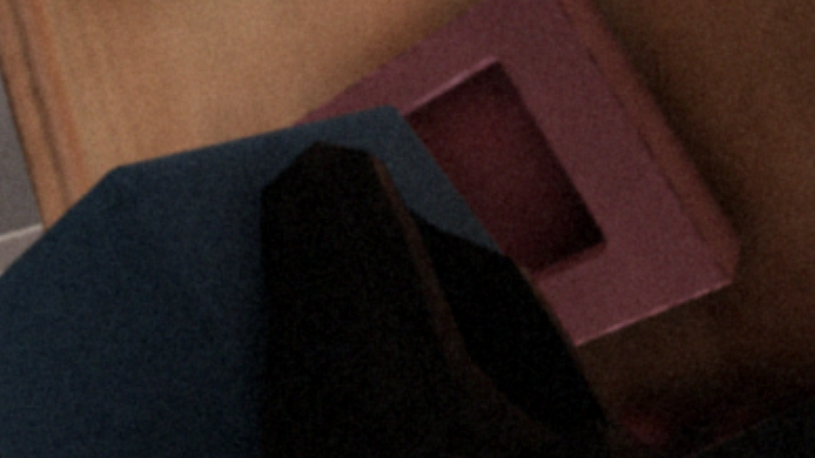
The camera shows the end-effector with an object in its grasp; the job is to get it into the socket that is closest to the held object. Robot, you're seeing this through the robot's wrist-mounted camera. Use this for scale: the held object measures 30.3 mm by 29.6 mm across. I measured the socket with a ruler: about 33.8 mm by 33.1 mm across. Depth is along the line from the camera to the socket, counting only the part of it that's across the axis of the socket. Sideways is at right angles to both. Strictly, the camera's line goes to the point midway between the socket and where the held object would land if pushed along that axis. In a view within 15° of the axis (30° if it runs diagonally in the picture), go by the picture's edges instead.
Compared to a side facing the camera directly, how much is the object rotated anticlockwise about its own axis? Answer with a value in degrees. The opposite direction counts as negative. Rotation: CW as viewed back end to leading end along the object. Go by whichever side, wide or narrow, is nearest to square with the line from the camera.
+5
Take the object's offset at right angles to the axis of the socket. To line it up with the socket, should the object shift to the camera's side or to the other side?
the camera's side
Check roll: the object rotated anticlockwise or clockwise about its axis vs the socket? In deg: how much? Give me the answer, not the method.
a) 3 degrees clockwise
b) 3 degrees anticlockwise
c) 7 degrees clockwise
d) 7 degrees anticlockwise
d
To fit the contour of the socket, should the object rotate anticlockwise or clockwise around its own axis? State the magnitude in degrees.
clockwise, 7 degrees
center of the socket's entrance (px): (460,198)
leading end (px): (379,249)
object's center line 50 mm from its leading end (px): (170,368)
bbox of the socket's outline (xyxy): [328, 52, 612, 333]
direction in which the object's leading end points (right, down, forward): [0.51, -0.12, 0.85]
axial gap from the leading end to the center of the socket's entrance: 24.3 mm
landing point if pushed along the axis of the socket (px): (436,214)
